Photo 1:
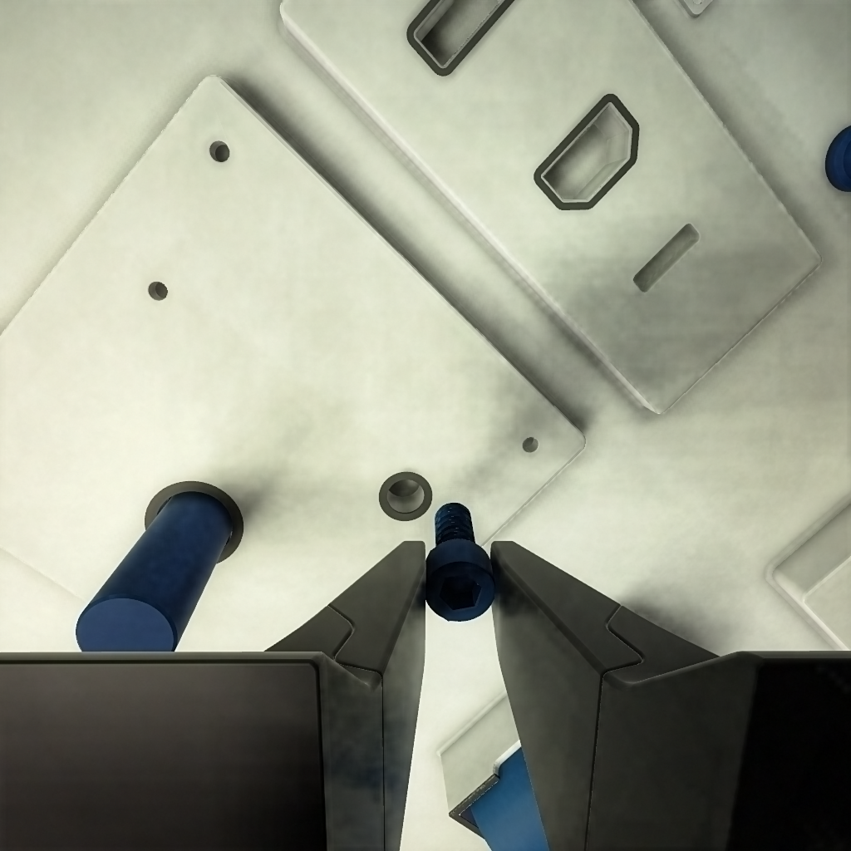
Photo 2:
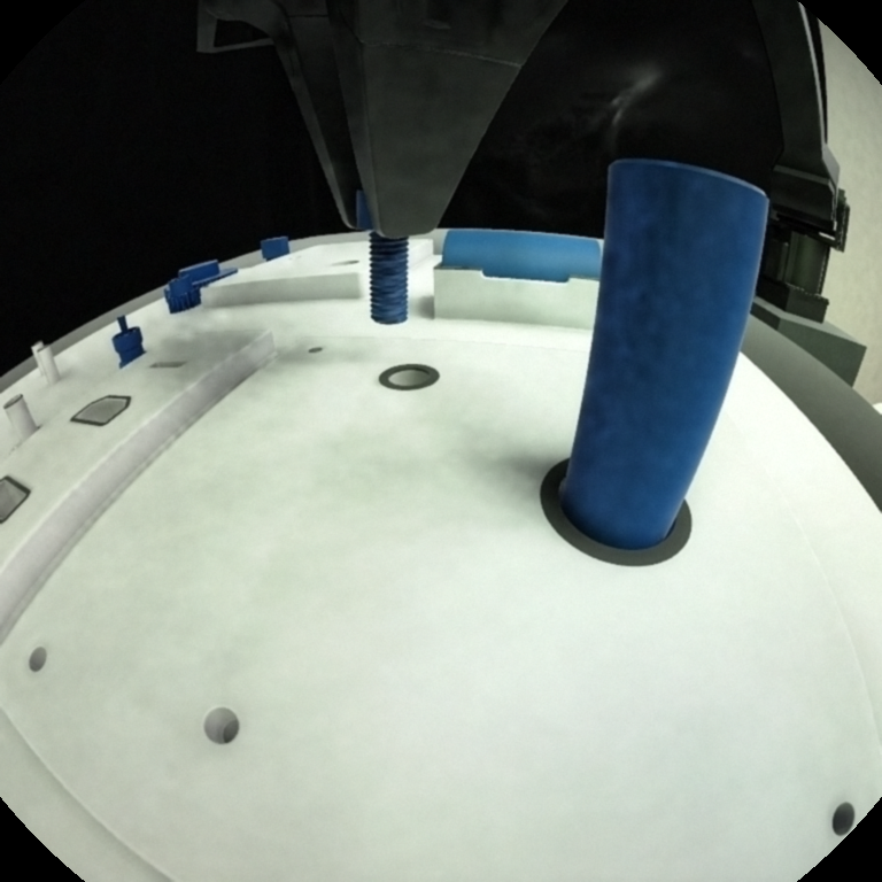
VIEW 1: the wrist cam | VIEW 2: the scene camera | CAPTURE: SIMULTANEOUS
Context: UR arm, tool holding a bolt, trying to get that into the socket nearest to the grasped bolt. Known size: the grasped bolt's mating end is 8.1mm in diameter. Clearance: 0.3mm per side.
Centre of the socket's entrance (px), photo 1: (405, 496)
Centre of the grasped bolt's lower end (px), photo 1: (452, 517)
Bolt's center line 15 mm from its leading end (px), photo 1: (456, 552)
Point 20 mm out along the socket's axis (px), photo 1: (411, 537)
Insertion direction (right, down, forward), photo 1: [-0.10, -0.30, 0.95]
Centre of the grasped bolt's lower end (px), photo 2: (389, 318)
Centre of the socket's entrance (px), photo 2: (409, 376)
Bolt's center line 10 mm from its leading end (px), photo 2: (388, 274)
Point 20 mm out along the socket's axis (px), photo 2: (403, 281)
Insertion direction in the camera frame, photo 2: [0.02, 0.82, 0.57]
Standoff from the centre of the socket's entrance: 10.2 mm
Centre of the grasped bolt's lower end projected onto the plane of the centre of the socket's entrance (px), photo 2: (392, 360)
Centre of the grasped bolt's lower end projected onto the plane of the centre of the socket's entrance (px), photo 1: (446, 498)

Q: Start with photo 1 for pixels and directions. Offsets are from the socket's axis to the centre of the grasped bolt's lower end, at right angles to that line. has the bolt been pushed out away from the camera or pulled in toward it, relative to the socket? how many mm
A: pushed out away from the camera, 3.0 mm

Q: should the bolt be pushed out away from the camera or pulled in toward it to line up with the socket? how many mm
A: pulled in toward the camera, 3.0 mm

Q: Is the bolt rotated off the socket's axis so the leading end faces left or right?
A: Right

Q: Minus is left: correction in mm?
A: -9.4 mm

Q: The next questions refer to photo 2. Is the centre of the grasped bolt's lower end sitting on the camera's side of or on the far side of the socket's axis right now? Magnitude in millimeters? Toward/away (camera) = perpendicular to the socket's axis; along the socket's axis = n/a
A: Far side, 9.3 mm

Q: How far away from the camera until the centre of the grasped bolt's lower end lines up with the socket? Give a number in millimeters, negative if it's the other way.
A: -9.3

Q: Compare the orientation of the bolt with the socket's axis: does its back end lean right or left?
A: Right

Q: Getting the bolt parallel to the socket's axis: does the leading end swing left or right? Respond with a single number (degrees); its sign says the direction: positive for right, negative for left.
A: 3
